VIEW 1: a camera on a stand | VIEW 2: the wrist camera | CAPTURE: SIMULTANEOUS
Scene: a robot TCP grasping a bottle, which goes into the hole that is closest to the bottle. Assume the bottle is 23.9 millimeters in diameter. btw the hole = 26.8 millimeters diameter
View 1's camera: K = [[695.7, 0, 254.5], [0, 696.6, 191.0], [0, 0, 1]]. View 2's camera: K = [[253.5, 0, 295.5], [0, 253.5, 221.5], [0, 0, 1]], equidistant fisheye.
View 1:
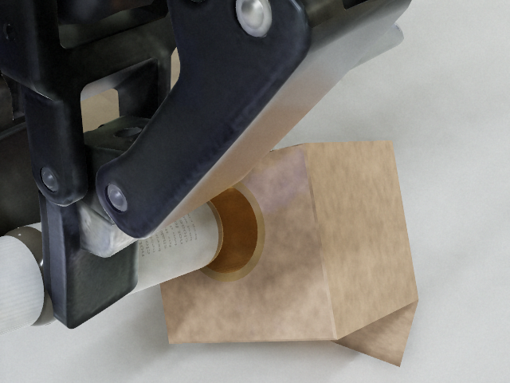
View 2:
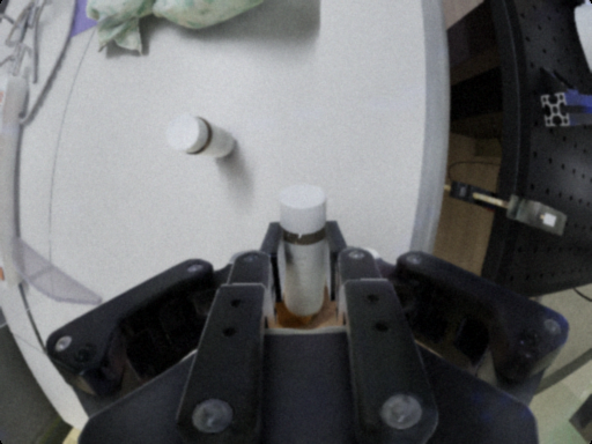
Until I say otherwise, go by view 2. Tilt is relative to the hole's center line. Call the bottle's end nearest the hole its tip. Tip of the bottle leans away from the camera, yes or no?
No
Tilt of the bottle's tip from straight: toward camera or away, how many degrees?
Toward, 4°
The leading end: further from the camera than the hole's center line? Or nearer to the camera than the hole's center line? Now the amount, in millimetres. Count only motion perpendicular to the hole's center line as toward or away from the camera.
3.9 mm further
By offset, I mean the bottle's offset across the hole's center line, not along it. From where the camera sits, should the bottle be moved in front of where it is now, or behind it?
in front
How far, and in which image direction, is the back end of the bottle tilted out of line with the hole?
2° to the left
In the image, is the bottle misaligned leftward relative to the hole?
No
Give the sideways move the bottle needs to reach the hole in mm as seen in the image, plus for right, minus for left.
-7.4 mm
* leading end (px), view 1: (195, 227)
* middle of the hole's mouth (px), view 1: (221, 228)
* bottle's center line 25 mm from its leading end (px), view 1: (136, 245)
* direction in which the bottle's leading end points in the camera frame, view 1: [0.58, -0.15, 0.80]
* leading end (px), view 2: (303, 302)
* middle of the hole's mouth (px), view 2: (291, 309)
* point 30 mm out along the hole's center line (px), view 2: (291, 281)
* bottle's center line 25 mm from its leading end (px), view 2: (303, 276)
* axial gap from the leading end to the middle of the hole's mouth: 2.0 mm
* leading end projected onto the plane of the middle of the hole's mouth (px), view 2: (303, 304)
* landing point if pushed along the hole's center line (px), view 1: (199, 227)
